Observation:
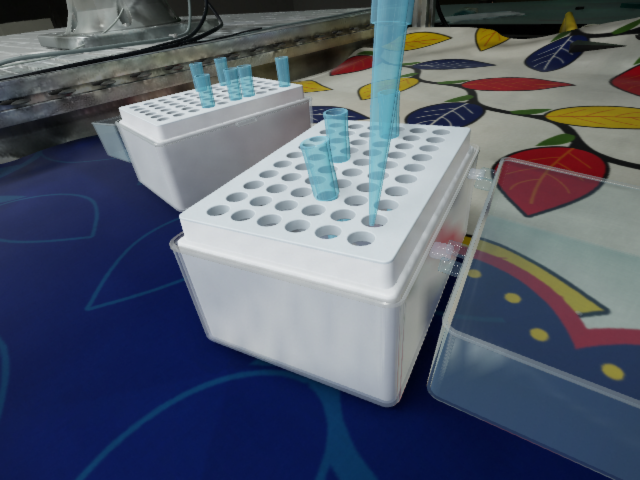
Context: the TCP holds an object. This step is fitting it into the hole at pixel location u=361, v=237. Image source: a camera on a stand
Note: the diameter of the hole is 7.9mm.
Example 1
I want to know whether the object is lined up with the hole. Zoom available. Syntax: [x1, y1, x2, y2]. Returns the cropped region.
[260, 120, 430, 290]
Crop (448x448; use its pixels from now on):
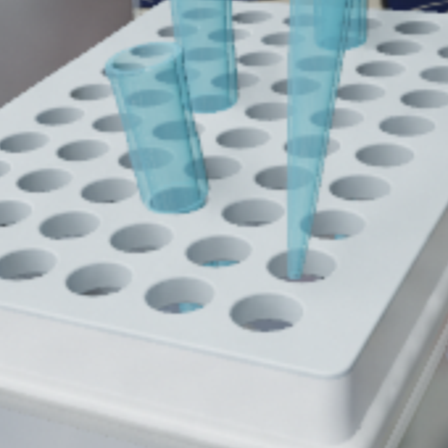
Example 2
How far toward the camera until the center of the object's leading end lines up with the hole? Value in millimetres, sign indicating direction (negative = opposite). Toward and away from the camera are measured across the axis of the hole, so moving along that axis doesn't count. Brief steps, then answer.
Lower end at x=294, y=275, hole at x=267, y=310
Gap along the axis ≈ 1.6 mm
Pushed straight in, it lands at x=295, y=287
Its miss has a component of 21.5 px away from the camera
Scale that way ≈ 4.85 px/mm
Offset = 21.5 / 4.85 = 4.4 mm
Answer: 4.4
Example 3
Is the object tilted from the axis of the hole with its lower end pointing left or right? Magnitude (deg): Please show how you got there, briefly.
Lower end at x=294, y=275
20 mm back along its center line: x=311, y=106
If it were straight, that would be at x=290, y=105
The difference has a component of 20.5 px right
At about 10.05 px/mm, that's 20.5 / 10.05 = 2.0 mm
Its tail end leans asin(2.0 / 20) = 6° that way, so its lower end points left
Answer: Left, 6°
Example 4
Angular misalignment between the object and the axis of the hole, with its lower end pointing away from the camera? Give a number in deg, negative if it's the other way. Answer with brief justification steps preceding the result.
If it were straight, the object would be seen about 59° from end-on
It's seen about 58° from end-on
Its tail end leans 59 - 58 = 1° toward the camera, so its lower end points away from the camera
Answer: 1
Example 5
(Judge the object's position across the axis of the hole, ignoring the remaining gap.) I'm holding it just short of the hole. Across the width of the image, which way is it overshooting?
To the right.
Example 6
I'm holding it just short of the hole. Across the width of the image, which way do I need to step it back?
To the left.
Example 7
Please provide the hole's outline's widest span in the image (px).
72 px
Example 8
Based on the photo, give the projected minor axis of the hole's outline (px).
39 px
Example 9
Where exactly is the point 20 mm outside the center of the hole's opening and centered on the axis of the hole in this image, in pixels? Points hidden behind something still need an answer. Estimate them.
x=259, y=139
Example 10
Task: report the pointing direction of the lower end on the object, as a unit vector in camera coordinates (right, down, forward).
[-0.01, 0.83, 0.56]
